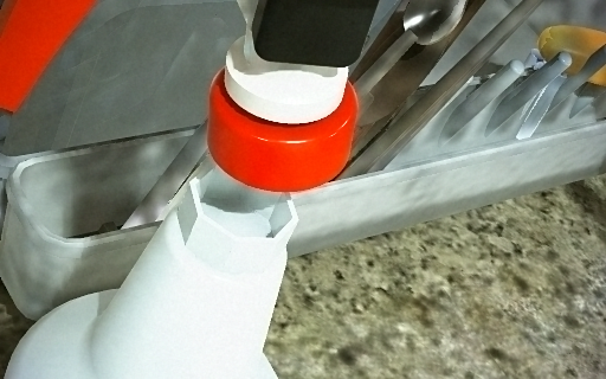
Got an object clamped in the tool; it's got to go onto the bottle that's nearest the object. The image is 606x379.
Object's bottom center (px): [278, 140]
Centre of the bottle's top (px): [244, 201]
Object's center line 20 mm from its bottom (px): [287, 73]
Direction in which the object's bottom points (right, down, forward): [-0.10, 0.69, 0.71]
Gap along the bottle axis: 20.3 mm
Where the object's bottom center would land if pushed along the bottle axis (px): [251, 200]
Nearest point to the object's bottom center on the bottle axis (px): [271, 140]
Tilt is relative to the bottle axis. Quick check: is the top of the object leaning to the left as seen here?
Yes.
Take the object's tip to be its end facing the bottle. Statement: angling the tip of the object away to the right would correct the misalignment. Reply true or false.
false
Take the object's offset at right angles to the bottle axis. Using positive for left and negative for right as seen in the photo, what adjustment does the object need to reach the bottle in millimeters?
+1.5 mm
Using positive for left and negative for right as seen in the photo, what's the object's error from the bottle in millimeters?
-1.5 mm
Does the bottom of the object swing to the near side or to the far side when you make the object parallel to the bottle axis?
Near side
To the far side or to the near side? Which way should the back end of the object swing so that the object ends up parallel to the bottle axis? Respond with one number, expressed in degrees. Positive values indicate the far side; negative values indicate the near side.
6
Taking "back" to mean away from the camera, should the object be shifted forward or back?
forward
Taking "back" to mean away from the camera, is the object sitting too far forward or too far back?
too far back
